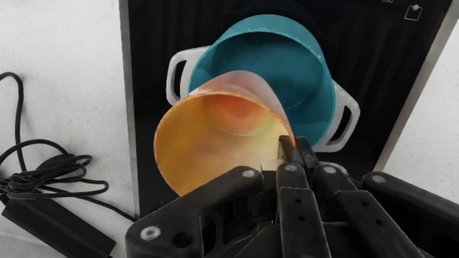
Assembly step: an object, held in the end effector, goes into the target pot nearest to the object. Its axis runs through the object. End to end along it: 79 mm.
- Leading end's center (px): (241, 101)
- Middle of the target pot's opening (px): (258, 104)
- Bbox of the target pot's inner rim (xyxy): [190, 32, 333, 162]
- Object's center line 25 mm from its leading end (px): (236, 116)
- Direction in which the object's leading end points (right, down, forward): [0.16, -0.48, 0.86]
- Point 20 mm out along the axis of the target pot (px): (255, 117)
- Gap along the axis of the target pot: 4.3 mm
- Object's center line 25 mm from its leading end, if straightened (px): (236, 117)
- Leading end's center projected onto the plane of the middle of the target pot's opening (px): (242, 99)

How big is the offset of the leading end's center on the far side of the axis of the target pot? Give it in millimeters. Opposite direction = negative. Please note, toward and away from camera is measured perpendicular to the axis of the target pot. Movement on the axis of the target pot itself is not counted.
-0.9

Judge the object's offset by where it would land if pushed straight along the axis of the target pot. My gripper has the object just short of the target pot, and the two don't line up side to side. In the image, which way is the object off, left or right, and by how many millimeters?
Left, 13.5 mm

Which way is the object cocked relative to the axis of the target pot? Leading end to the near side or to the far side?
Far side

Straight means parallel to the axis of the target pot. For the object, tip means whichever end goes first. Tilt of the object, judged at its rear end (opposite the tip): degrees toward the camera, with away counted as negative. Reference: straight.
2°
